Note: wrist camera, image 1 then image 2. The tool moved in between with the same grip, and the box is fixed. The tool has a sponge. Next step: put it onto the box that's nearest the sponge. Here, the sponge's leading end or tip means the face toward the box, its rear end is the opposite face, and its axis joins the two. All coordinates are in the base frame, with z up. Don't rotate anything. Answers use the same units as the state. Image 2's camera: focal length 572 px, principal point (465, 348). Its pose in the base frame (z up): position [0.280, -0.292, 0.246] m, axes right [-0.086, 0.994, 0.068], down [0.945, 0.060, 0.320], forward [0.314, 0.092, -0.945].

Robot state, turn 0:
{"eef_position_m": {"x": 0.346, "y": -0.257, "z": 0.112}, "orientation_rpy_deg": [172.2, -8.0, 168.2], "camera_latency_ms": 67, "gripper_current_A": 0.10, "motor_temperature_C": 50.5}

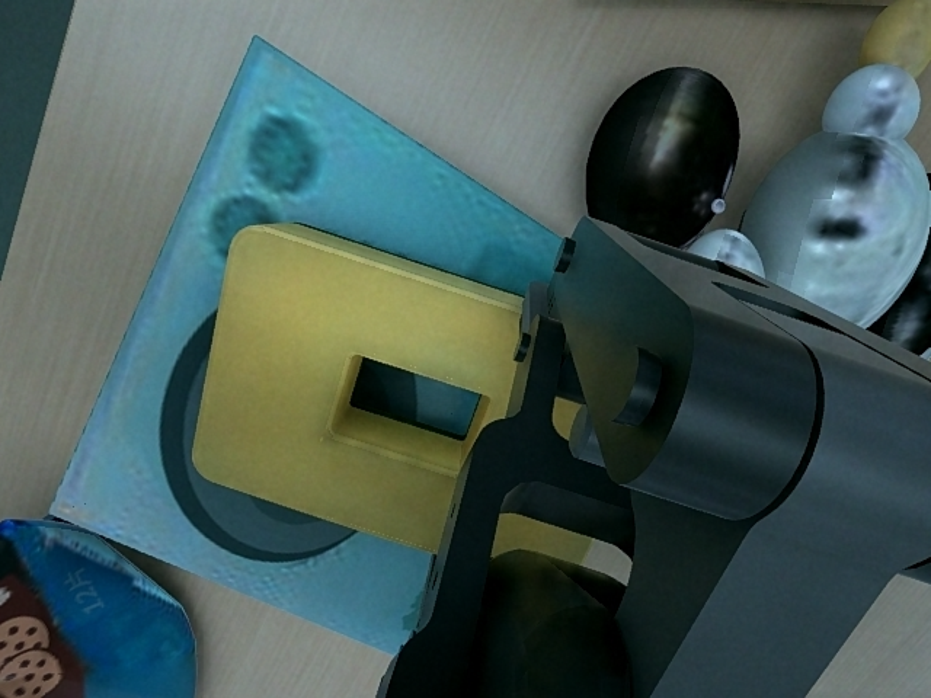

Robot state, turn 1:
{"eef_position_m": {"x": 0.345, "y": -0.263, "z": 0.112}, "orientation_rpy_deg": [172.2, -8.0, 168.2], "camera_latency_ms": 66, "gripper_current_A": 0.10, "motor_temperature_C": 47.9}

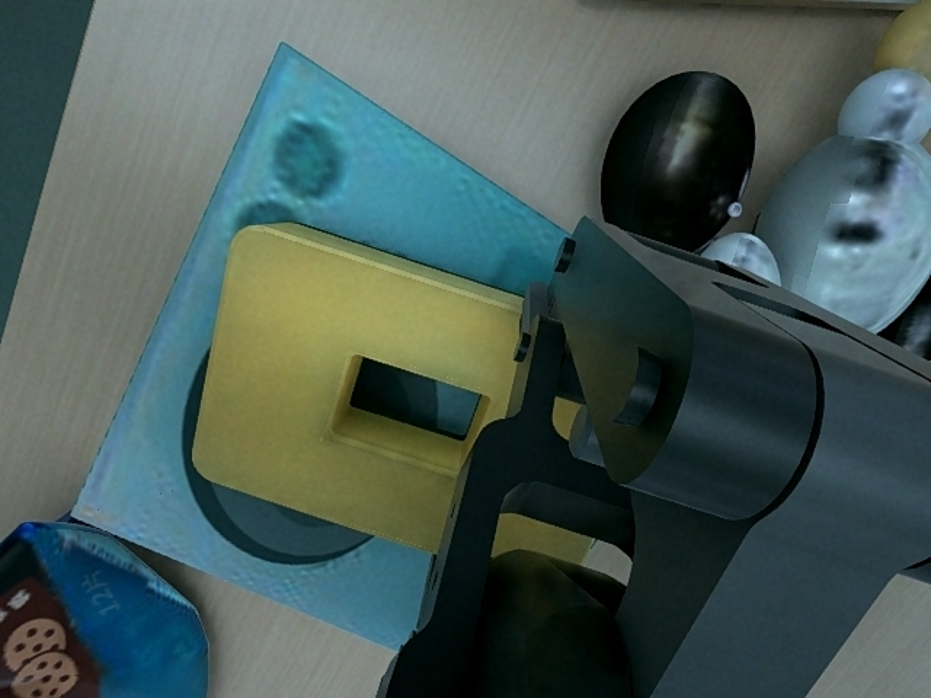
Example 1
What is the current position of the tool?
{"x": 0.345, "y": -0.263, "z": 0.112}
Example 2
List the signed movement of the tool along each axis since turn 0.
{"x": -0.001, "y": -0.006, "z": 0.000}
